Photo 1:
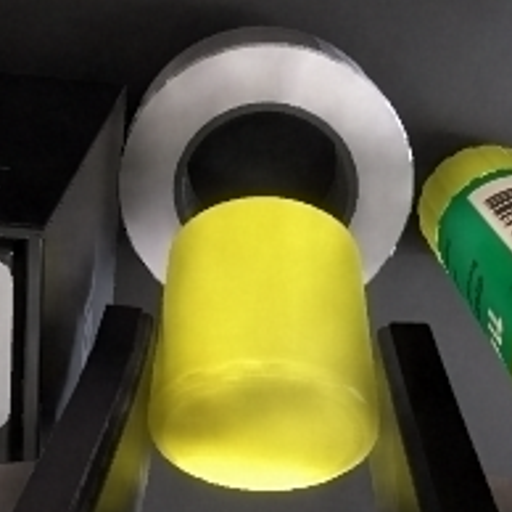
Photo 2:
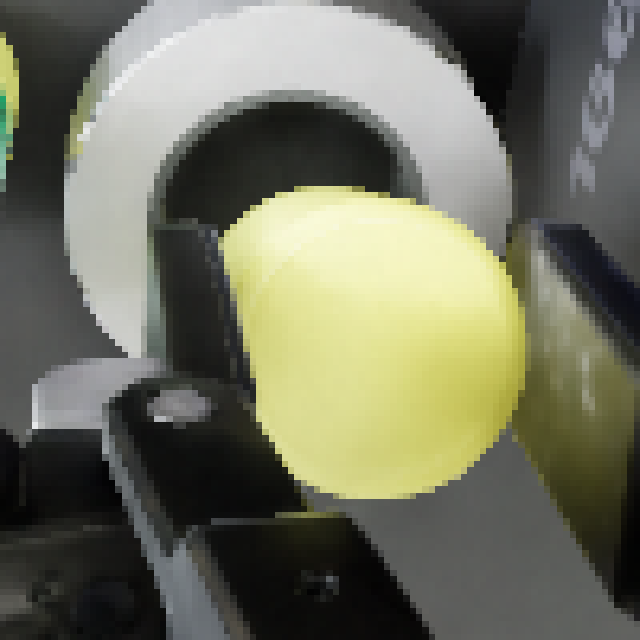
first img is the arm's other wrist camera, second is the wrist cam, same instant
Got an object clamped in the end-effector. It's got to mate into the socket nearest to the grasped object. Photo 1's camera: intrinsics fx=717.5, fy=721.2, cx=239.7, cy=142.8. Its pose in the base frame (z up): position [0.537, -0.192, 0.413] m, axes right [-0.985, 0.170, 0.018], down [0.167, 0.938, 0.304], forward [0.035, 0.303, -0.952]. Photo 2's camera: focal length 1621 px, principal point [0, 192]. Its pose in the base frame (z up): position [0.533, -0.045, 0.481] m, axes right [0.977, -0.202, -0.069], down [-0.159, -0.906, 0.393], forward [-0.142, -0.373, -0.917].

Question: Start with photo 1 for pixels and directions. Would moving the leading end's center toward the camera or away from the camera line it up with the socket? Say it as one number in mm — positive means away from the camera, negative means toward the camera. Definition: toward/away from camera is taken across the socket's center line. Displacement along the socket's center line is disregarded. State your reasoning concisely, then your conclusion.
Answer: Photo 1: leading end at [264, 266], socket at [265, 192]
Photo 2: leading end at [326, 318], socket at [286, 219]
Let g be the gap along the axis, d the offset away from photo 1's camera, and s the offset to the right in photo 1
s ≈ -2.0 mm
In photo 1 it looks 11.7 mm out along the axis: 0.37 g + 0.93 d + 0.02 s = 11.7
In photo 2 it looks 12.3 mm out along the axis: 0.42 g - 0.9 d - 0.1 s = 12.3
Solving: g = 30.2 mm, d = 0.6 mm
Final answer: -0.6
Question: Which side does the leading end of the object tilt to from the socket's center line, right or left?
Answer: Right
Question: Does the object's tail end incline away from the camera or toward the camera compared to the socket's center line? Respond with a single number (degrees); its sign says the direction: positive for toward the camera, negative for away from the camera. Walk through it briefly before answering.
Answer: If it were straight, the object would be seen about 28° from end-on
It's seen about 48° from end-on
Its tail end leans 48 - 28 = 20° away from the camera, so its leading end points toward the camera
Final answer: -20
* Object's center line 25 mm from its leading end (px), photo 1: [263, 408]
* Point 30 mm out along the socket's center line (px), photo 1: [275, 261]
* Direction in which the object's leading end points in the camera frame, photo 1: [0.03, -0.63, 0.78]
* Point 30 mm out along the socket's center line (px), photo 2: [310, 323]
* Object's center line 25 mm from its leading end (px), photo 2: [369, 345]
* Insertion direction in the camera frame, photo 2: [0.07, -0.39, 0.92]
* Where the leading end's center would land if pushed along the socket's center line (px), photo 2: [300, 213]
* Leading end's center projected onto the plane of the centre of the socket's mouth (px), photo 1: [256, 196]
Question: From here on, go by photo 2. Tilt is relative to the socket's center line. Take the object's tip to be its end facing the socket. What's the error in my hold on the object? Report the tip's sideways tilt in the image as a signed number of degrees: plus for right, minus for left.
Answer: -8°
